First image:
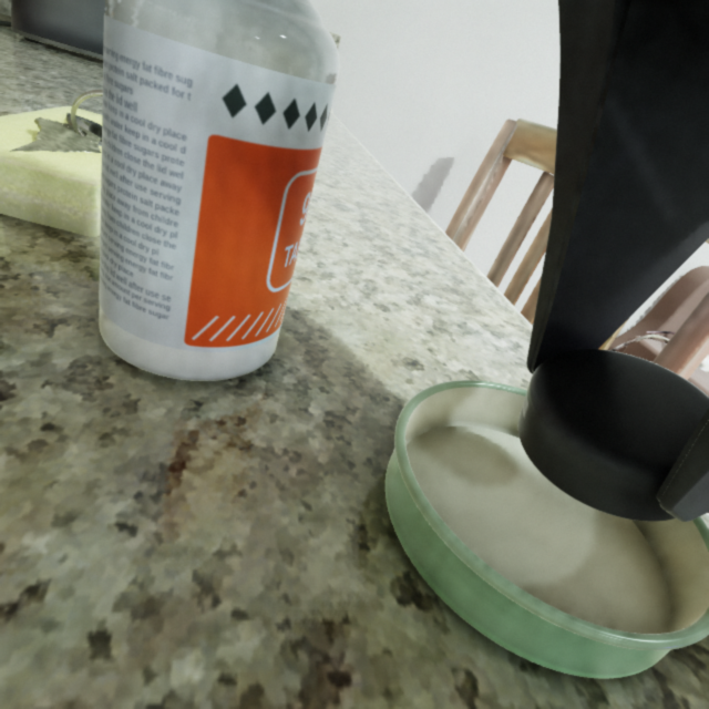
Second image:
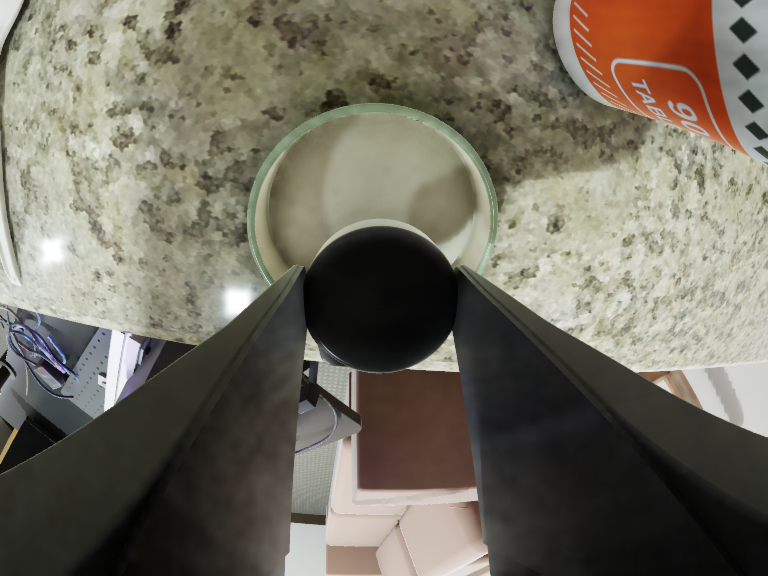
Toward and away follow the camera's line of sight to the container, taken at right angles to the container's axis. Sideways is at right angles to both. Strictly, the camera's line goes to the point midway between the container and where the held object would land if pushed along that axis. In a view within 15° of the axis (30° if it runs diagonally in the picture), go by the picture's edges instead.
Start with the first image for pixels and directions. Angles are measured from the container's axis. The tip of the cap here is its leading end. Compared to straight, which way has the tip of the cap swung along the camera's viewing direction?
Away from the camera
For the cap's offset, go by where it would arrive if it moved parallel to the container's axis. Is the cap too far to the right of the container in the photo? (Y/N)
Y
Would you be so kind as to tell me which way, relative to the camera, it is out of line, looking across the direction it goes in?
Away from the camera
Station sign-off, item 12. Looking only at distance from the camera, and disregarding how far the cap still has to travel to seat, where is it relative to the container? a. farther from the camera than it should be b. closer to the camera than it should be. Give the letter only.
a
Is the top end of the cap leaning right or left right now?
Left
